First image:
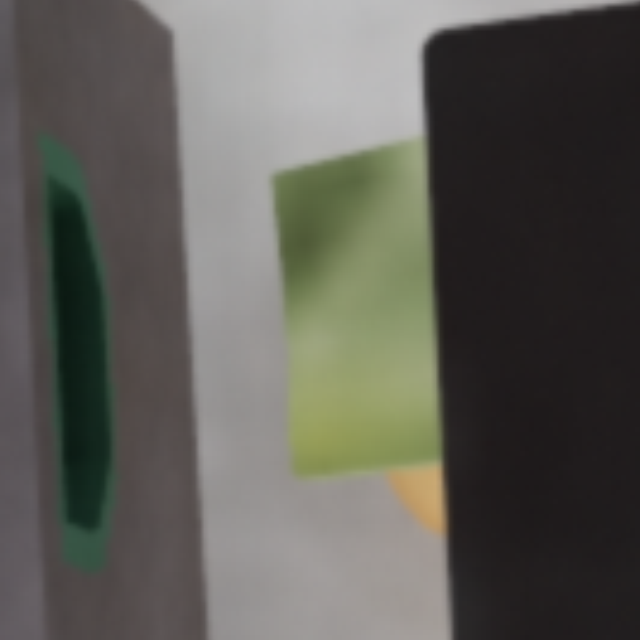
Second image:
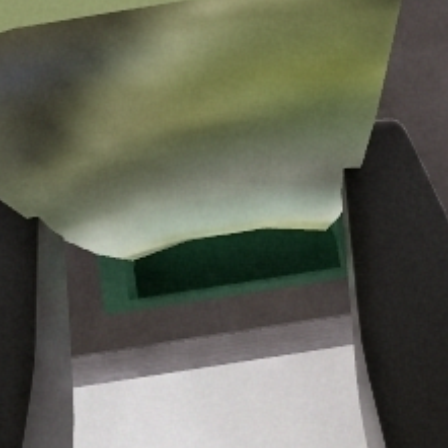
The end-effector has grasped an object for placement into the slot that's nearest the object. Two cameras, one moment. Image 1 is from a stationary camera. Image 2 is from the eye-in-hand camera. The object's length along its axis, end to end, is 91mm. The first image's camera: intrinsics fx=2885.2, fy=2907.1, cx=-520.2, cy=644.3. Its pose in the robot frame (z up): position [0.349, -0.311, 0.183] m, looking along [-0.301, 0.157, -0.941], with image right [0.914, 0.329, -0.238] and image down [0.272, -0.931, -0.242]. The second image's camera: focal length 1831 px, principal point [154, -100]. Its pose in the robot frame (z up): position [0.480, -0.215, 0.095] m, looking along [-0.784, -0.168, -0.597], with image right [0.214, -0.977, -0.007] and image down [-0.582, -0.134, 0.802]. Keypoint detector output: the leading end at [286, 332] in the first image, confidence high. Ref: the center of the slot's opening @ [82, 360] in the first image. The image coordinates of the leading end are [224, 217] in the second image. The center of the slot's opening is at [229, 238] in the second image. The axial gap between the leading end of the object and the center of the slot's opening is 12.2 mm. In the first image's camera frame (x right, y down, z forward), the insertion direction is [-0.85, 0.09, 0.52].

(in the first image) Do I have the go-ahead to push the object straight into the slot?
Yes. It's lined up and straight, so guide it straight in.
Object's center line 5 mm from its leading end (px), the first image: [372, 318]
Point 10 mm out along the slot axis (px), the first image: [247, 335]
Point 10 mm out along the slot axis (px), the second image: [224, 222]
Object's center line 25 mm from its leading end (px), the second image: [209, 177]
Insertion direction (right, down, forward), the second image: [0.09, 0.32, 0.94]
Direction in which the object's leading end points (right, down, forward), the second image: [0.08, 0.29, 0.95]
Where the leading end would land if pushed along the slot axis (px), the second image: [231, 237]
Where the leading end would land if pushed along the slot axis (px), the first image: [82, 363]
